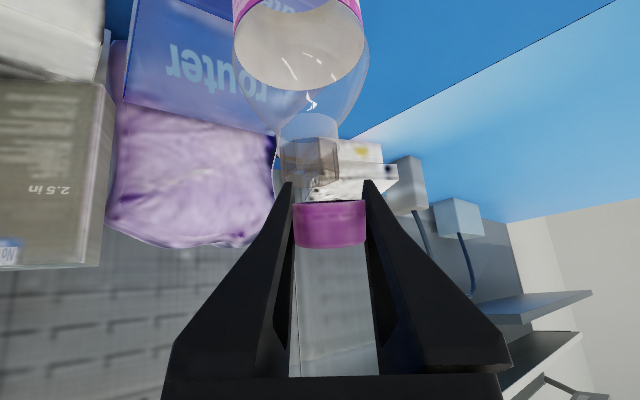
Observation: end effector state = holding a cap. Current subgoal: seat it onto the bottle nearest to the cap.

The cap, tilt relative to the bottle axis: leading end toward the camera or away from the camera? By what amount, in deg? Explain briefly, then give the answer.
If it were straight, the cap would be seen about 74° from end-on
It's seen about 92° from end-on
Its rear end leans 92 - 74 = 18° away from the camera, so its leading end points toward the camera
So: toward, 18 degrees
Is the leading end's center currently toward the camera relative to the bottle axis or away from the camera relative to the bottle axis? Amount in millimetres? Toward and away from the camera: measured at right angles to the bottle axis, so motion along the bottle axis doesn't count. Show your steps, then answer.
Leading end at (328, 201), bottle at (310, 178)
Gap along the axis ≈ 9.4 mm
Pushed straight on, it lands at (326, 180)
Its miss has a component of 2.7 px away from the camera
Scale that way ≈ 0.83 px/mm
Offset = 2.7 / 0.83 = 3.3 mm
So: away, 3.3 mm
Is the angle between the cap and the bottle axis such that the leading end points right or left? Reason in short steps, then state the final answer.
Leading end at (328, 201)
10 mm back along its center line: (329, 225)
If it were straight, that would be at (330, 225)
The difference has a component of 0.9 px left
At about 2.47 px/mm, that's 0.9 / 2.47 = 0.4 mm
Its rear end leans asin(0.4 / 10) = 2° that way, so its leading end points right
So: right
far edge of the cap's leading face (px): (327, 200)
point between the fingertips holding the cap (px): (328, 189)
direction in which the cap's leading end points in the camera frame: [-0.06, -1.00, -0.03]
